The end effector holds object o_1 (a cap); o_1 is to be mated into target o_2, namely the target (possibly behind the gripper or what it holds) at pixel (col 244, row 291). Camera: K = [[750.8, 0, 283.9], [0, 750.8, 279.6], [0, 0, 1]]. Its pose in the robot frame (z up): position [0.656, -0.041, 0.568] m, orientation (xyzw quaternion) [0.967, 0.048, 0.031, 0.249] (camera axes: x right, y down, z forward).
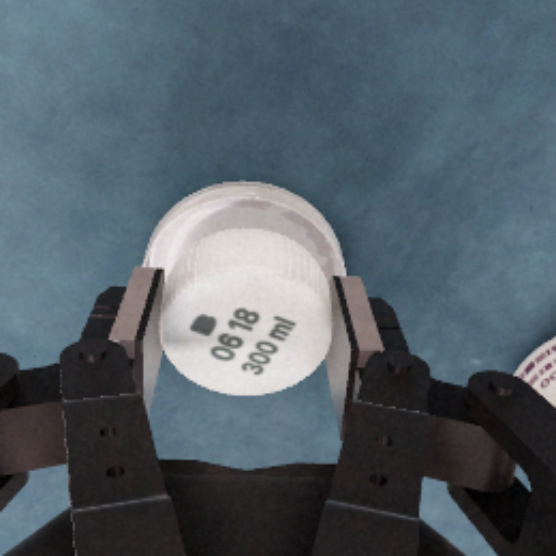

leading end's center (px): (247, 291)
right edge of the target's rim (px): (344, 293)
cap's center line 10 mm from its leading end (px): (246, 318)
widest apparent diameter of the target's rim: 200 px
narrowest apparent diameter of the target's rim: 173 px
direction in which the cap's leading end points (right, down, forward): [-0.02, -0.62, 0.79]
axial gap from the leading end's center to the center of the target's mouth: 27 mm
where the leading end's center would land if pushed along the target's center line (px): (247, 244)
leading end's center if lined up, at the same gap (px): (243, 343)

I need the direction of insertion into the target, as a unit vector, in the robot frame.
[0.00, 0.00, -1.00]

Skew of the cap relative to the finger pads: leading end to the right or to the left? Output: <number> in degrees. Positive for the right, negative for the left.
0

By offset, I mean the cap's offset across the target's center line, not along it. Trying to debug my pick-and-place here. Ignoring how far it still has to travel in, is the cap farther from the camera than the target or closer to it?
Closer

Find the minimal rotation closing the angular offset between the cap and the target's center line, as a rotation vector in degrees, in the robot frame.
[-9, 0, 0]

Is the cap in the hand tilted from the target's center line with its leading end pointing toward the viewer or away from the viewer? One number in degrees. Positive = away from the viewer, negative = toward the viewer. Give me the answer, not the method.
-9

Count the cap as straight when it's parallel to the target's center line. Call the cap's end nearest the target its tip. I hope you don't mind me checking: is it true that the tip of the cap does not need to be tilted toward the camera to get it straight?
Yes
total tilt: 9°
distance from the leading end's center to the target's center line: 15 mm
